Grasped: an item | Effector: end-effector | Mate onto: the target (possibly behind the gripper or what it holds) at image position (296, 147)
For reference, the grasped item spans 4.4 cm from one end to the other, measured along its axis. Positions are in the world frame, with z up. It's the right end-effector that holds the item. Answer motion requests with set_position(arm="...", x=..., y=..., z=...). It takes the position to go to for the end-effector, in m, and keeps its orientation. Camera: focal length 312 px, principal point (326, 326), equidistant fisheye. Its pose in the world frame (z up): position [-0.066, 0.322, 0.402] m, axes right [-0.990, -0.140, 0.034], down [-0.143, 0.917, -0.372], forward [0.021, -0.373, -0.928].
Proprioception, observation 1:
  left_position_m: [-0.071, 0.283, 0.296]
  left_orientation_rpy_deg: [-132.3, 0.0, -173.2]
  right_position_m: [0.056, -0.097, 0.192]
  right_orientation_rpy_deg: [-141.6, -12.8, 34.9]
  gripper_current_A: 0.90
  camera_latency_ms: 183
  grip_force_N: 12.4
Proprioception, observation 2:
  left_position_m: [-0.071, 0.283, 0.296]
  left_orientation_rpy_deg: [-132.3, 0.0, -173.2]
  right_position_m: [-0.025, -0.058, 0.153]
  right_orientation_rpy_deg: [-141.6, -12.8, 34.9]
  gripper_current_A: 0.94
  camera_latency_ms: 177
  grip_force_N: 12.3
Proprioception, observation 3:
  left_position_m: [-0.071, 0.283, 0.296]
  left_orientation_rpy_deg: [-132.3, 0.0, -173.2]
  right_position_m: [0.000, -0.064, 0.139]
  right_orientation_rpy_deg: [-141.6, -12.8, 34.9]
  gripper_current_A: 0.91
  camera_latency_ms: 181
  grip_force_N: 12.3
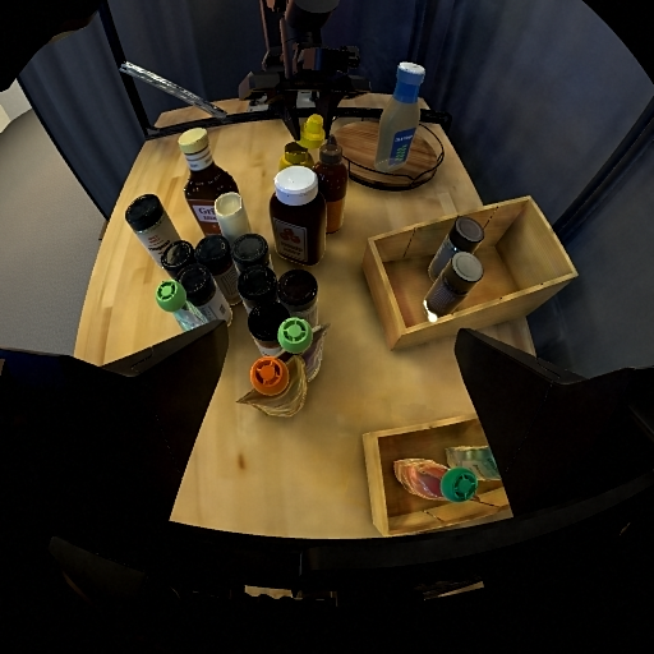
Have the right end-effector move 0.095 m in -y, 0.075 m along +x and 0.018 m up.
set_position(arm="right", x=0.075, y=-0.159, z=0.157)

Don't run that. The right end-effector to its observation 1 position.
set_position(arm="right", x=0.056, y=-0.097, z=0.192)
